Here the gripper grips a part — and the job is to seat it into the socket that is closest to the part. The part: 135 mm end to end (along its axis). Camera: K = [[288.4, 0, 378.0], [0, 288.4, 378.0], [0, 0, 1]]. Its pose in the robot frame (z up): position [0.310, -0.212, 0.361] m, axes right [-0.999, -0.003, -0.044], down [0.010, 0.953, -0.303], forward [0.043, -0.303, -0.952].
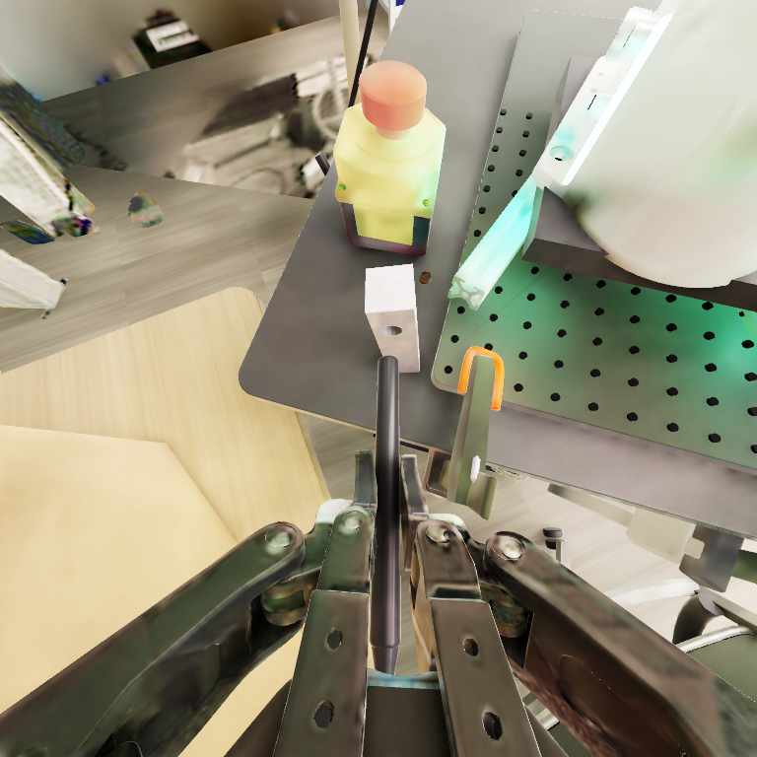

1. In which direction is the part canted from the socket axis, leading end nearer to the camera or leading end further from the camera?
further
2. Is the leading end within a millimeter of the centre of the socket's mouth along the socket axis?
no
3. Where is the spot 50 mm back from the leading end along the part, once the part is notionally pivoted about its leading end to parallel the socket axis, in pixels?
x=389, y=454
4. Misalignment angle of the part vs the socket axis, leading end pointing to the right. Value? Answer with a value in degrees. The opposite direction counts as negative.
0.7
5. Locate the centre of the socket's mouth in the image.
x=391, y=330
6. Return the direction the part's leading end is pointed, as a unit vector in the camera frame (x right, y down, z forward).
[0.02, -0.87, 0.49]
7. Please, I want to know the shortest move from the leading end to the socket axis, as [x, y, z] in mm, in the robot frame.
[-1.9, 0.0, 2.5]
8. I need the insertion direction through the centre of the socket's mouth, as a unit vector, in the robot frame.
[0.00, -1.00, 0.00]
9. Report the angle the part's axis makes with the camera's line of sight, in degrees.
56.9°
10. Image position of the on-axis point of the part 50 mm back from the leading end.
x=387, y=451
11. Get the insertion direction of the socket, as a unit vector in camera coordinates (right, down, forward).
[0.00, -0.95, 0.30]
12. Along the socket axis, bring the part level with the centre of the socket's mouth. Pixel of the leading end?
x=388, y=333
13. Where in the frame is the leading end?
x=388, y=359
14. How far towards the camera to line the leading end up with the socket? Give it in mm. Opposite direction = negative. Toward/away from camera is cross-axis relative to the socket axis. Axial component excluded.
2.5
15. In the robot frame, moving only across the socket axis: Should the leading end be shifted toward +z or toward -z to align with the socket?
+z
